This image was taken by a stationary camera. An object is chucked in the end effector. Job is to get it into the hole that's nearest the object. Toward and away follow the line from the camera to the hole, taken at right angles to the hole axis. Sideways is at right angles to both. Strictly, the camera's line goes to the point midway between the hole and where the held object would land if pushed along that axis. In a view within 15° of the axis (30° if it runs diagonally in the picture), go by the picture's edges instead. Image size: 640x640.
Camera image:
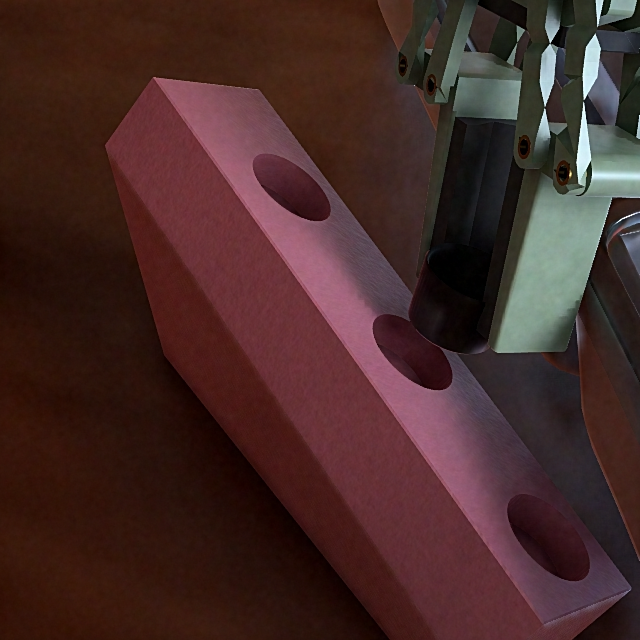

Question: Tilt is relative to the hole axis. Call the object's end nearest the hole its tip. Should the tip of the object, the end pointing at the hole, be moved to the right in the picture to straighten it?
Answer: No
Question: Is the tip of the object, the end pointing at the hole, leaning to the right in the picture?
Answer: Yes
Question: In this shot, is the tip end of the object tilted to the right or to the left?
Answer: It's tilted to the right.
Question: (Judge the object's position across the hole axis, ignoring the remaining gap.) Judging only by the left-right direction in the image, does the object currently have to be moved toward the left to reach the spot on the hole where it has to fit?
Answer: Yes
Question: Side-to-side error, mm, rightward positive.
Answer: 2.9 mm
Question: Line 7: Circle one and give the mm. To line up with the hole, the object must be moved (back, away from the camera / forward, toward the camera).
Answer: Forward, toward the camera, 4.4 mm
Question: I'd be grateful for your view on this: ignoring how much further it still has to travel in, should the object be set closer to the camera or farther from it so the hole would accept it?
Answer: closer
